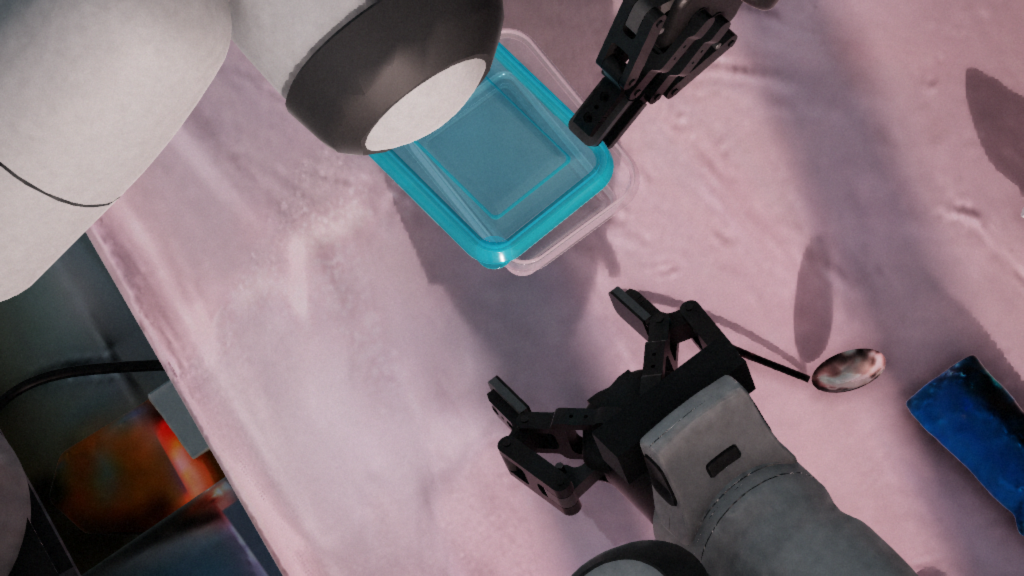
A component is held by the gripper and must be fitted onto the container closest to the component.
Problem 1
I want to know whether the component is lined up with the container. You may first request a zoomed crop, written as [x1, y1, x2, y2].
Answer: [220, 0, 790, 570]
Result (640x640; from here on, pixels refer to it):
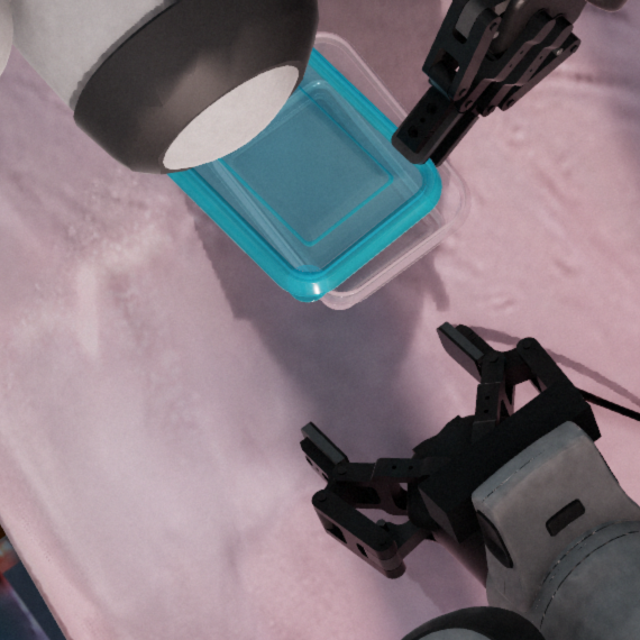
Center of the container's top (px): [332, 162]
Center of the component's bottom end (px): [291, 160]
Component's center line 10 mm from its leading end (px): [291, 151]
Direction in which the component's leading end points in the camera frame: [-0.01, 0.45, 0.89]
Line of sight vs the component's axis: 29°
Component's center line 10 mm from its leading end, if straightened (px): [291, 154]
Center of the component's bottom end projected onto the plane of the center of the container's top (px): [290, 170]
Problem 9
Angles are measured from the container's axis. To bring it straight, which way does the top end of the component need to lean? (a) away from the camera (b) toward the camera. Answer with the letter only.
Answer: b
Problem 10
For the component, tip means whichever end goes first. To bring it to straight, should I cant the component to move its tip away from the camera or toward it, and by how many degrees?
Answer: Tip away from the camera, 9°
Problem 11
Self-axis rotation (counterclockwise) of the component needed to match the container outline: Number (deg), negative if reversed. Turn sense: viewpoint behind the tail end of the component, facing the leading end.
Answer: -4
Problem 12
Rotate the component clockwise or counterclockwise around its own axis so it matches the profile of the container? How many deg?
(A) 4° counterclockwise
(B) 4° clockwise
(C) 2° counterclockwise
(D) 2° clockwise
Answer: B
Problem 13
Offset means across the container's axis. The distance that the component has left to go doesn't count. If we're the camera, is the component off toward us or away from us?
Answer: toward us
